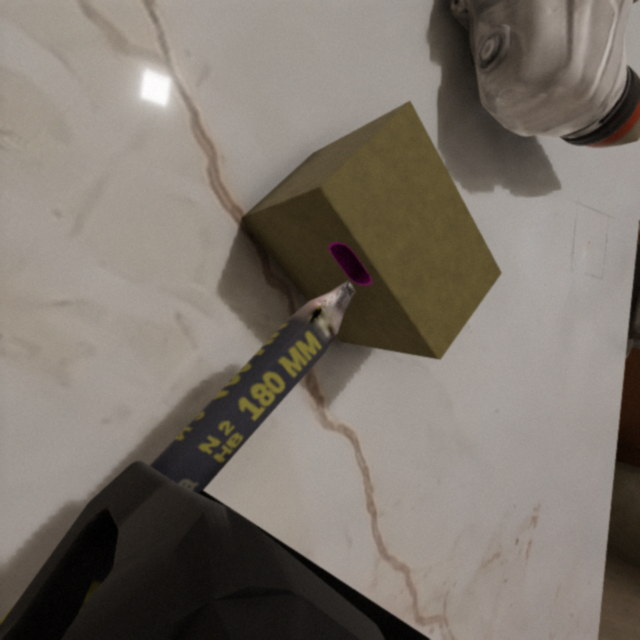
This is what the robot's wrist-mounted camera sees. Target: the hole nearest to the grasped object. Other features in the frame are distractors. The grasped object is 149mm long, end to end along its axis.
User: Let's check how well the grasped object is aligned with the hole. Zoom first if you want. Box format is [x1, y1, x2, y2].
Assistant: [260, 190, 490, 420]
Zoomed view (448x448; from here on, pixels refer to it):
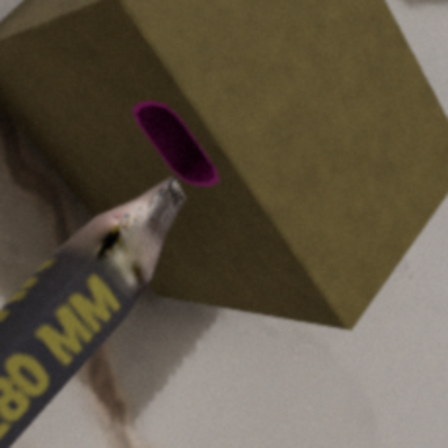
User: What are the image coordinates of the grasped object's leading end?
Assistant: (178,187)
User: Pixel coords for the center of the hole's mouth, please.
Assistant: (175,145)
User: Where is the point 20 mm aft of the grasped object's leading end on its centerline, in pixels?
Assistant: (86,287)
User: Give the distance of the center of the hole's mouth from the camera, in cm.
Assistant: 13.4 cm
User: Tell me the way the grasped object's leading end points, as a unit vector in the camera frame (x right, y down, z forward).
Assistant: [0.64, -0.70, 0.32]
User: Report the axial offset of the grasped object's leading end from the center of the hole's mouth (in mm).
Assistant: 11.4
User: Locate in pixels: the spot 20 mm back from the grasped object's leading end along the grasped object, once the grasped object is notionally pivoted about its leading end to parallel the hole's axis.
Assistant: (89,288)
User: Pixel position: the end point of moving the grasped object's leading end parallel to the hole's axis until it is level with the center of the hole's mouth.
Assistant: (224,135)
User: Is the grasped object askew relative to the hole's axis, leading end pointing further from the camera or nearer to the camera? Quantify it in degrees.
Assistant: 1° nearer
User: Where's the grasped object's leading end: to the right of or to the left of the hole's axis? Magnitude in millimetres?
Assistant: 4.6 mm right
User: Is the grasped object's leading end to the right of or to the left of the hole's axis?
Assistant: right
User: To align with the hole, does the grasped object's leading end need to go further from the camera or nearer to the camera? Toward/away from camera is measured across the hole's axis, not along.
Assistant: further
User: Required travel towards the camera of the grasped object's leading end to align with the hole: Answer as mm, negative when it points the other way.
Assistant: -12.1
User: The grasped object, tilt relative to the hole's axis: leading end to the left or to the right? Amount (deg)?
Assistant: 1° right
